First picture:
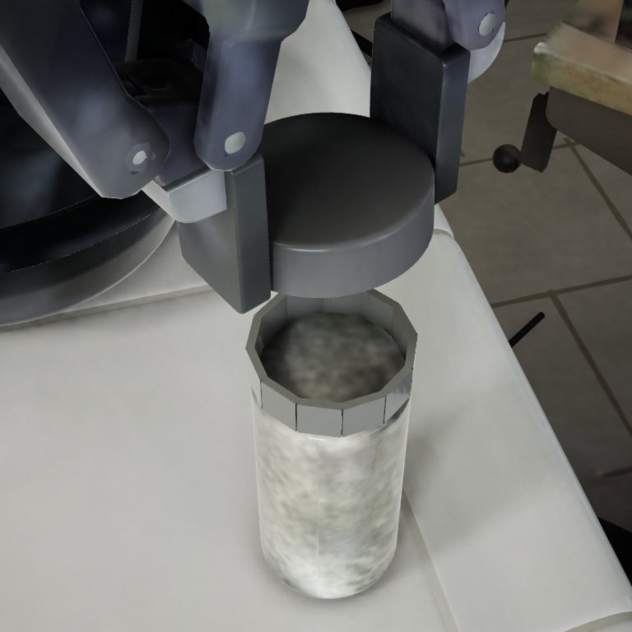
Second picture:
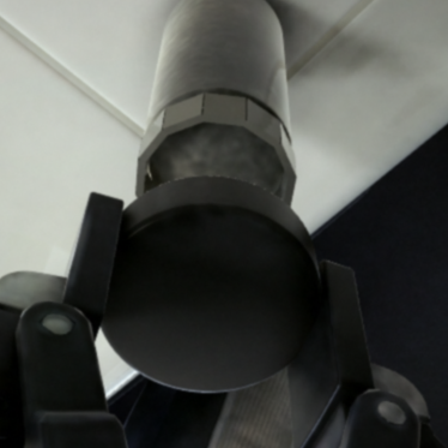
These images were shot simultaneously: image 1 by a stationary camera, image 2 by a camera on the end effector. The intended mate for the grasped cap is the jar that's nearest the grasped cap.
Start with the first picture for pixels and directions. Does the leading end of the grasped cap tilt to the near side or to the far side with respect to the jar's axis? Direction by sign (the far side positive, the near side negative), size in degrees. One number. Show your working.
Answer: Leading end at x=324, y=224
10 mm back along its center line: x=321, y=186
If it were straight, that would be at x=324, y=188
The difference has a component of 2.2 px to the far side
At about 3.31 px/mm, that's 2.2 / 3.31 = 0.7 mm
Its rear end leans asin(0.7 / 10) = 4° that way, so its leading end points to the near side
Answer: -4

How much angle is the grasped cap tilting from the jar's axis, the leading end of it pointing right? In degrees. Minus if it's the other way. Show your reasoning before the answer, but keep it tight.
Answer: Leading end at x=324, y=224
10 mm back along its center line: x=321, y=186
If it were straight, that would be at x=324, y=188
The difference has a component of 2.7 px left
At about 4.96 px/mm, that's 2.7 / 4.96 = 0.5 mm
Its rear end leans asin(0.5 / 10) = 3° that way, so its leading end points right
Answer: 3

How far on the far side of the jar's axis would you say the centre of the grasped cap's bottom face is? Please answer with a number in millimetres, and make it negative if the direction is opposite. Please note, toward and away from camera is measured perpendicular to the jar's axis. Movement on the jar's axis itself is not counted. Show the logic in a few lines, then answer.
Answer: The first picture: leading end at x=324, y=224, jar at x=332, y=340
The second picture: leading end at x=208, y=271, jar at x=214, y=186
Let g be the gap along the axis, d the offset away from the first picture's camera, and s the offset to the right in the first picture
s ≈ -1.9 mm
In the first picture it looks 24.1 mm out along the axis: 0.66 g + 0.75 d = 24.1
In the second picture it looks 17.7 mm out along the axis: 0.54 g - 0.47 d + 0.7 s = 17.7
Solving: g = 35.8 mm, d = 0.6 mm
Answer: 0.6
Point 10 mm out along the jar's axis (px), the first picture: x=332, y=311
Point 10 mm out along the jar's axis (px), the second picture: x=213, y=209
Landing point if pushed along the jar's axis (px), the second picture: x=212, y=179
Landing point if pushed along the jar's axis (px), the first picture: x=323, y=338

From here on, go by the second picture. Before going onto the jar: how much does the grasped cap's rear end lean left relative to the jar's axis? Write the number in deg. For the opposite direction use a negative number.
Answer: -1

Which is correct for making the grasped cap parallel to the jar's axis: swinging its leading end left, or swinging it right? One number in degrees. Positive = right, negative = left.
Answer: 1

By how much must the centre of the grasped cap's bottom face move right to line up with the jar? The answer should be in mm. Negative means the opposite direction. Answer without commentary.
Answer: 0.5
